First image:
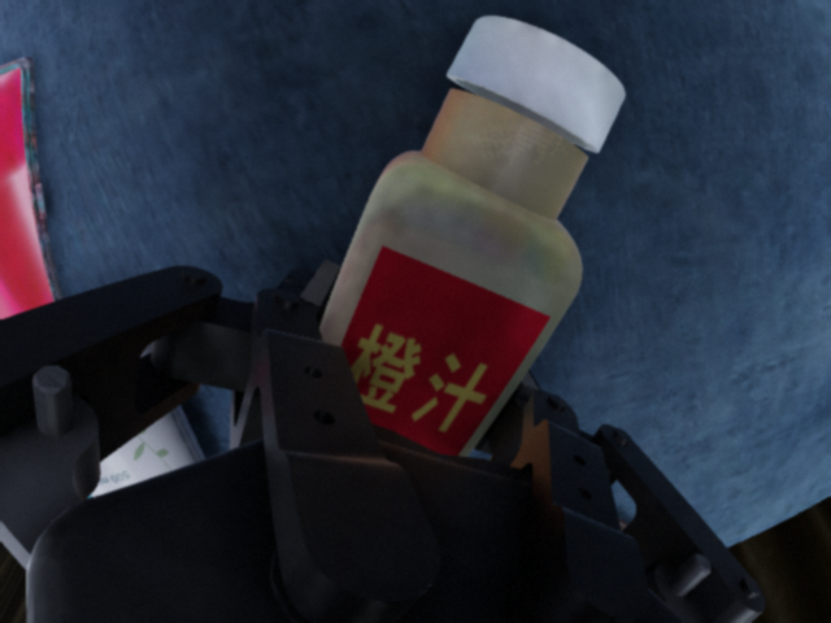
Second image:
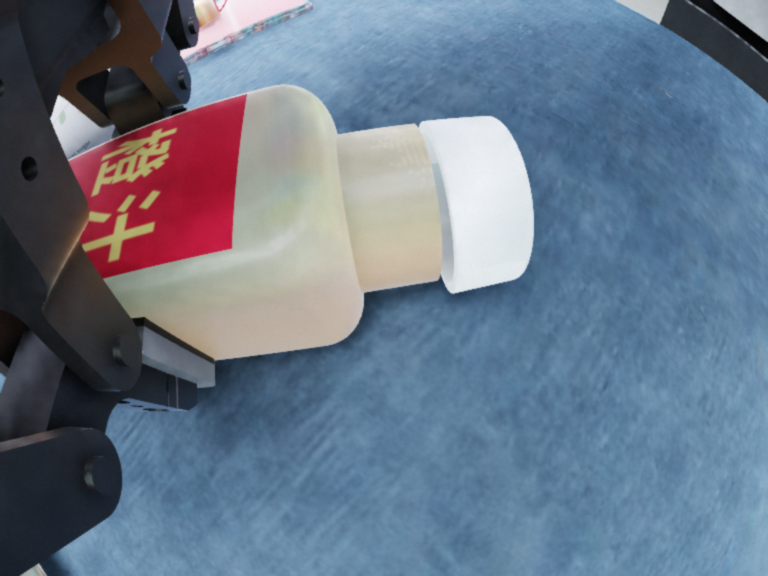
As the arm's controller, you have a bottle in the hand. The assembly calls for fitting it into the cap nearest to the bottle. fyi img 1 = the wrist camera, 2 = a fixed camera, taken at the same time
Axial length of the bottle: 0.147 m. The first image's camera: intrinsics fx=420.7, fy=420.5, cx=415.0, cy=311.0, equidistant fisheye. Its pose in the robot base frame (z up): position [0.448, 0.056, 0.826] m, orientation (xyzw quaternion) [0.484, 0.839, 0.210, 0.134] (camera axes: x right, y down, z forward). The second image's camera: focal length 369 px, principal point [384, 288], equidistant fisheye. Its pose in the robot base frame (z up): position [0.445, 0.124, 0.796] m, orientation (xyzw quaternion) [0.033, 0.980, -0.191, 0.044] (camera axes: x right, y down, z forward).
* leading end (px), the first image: [519, 122]
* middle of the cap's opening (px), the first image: [523, 112]
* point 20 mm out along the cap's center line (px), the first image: [486, 185]
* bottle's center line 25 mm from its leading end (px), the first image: [473, 217]
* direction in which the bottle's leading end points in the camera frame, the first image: [0.40, -0.82, -0.41]
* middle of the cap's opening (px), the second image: [435, 207]
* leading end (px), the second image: [423, 202]
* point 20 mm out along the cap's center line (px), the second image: [348, 223]
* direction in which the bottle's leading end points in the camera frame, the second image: [0.99, -0.16, 0.01]
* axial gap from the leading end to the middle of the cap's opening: 2.7 mm
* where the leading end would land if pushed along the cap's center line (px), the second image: [435, 200]
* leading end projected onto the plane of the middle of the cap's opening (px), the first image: [524, 112]

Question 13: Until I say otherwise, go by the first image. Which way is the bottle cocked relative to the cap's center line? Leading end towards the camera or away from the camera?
away

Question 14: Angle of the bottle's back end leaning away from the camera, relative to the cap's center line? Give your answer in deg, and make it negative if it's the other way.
-3

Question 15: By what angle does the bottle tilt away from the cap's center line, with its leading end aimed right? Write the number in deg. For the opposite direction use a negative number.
-1

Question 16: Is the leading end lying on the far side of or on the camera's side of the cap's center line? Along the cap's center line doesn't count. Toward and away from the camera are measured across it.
camera's side

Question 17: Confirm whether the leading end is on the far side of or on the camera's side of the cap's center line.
camera's side

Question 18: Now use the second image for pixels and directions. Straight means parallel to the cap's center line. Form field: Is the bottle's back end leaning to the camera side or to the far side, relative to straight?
The back end leans 2° to the camera side.

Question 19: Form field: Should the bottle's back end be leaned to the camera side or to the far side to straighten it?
The back end should be leaned 2° to the far side.
